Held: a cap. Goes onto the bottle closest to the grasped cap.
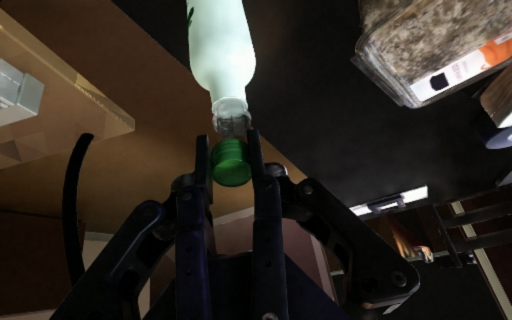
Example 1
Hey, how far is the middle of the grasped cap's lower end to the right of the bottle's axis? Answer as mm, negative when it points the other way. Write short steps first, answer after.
Leading end at (231, 153), bottle at (235, 143)
Gap along the axis ≈ 6.9 mm
Pushed straight on, it lands at (230, 143)
Its miss has a component of 4.8 px to the left
Scale that way ≈ 1.59 px/mm
Offset = 4.8 / 1.59 = 3.0 mm
Answer: -3.0

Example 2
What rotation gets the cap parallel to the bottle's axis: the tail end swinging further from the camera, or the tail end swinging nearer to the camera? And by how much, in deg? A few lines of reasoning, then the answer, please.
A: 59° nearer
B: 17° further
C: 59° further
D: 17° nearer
Leading end at (231, 153)
10 mm back along its center line: (232, 165)
If it were straight, that would be at (233, 167)
The difference has a component of 2.1 px nearer to the camera
At about 0.72 px/mm, that's 2.1 / 0.72 = 2.9 mm
Its tail end leans asin(2.9 / 10) = 17° that way, so its leading end points further from the camera
Answer: B
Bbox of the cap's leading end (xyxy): [211, 137, 251, 167]
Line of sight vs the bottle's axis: 60°
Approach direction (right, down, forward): [-0.16, -0.89, 0.44]
